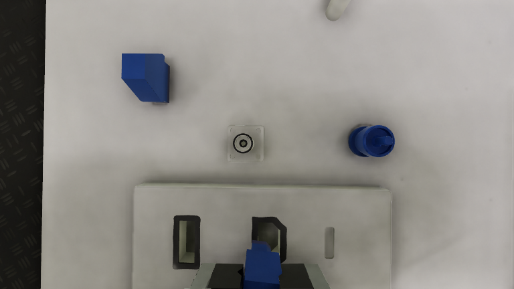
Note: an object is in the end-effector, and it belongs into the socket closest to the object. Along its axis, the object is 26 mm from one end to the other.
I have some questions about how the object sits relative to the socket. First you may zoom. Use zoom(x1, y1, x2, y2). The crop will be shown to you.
zoom(230, 179, 340, 289)
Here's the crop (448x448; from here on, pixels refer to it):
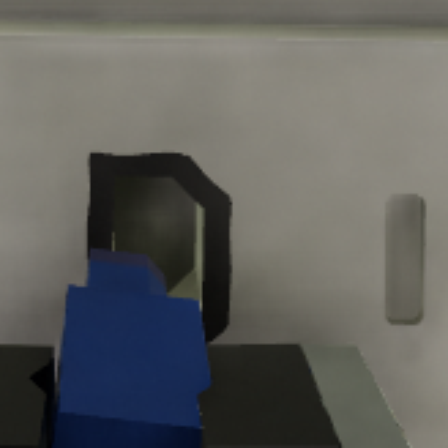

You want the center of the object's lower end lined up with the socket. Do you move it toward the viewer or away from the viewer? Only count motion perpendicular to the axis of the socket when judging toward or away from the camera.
toward

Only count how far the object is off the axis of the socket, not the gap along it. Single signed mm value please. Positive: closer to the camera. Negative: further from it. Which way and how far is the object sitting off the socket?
-3.8

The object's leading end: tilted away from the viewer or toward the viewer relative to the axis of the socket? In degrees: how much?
8 deg toward

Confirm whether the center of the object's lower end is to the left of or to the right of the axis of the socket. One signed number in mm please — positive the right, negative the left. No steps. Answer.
-4.4

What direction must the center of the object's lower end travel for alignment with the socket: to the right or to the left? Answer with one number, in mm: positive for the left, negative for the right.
-4.4

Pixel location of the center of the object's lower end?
(118, 327)

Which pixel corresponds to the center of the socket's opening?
(158, 260)

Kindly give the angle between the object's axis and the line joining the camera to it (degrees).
34

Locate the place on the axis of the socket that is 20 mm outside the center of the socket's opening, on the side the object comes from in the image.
(165, 358)

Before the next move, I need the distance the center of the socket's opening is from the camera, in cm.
11.1 cm

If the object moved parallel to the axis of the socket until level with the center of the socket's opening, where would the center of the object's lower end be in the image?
(119, 296)

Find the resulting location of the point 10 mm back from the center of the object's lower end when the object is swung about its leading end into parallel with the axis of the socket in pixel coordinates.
(117, 382)
